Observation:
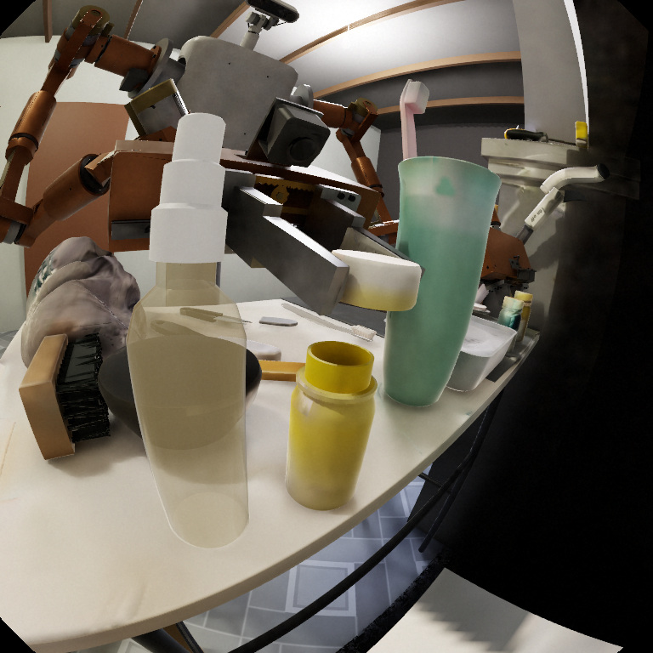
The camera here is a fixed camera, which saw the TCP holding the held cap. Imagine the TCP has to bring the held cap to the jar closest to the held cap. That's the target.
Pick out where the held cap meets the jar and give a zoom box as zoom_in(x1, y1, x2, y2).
zoom_in(240, 220, 480, 460)
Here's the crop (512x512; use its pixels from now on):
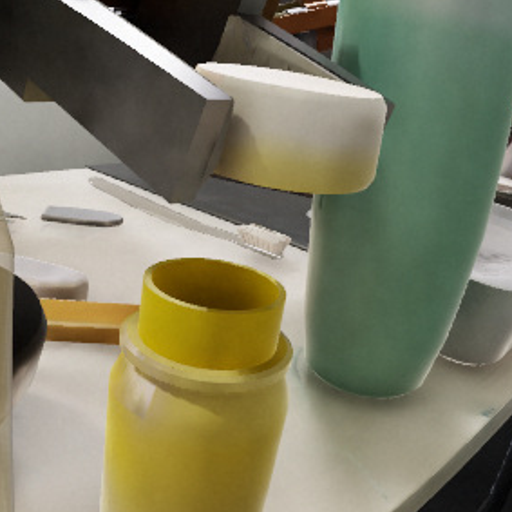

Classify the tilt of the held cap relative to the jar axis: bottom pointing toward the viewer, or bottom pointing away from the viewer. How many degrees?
2.4 degrees away

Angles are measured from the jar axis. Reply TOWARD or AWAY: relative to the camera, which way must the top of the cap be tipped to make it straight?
AWAY

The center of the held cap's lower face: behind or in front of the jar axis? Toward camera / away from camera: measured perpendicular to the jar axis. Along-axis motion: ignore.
in front

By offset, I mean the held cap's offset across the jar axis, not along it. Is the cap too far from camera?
No

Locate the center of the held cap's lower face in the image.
(276, 165)

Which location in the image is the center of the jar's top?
(215, 283)

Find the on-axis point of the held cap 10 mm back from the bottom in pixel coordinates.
(286, 103)

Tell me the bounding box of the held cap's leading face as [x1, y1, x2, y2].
[178, 141, 372, 195]

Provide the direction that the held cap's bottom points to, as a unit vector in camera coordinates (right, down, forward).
[-0.13, 0.94, 0.33]

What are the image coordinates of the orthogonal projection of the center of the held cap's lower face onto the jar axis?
(233, 152)

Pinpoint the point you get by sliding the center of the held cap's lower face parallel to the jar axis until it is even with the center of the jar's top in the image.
(254, 302)
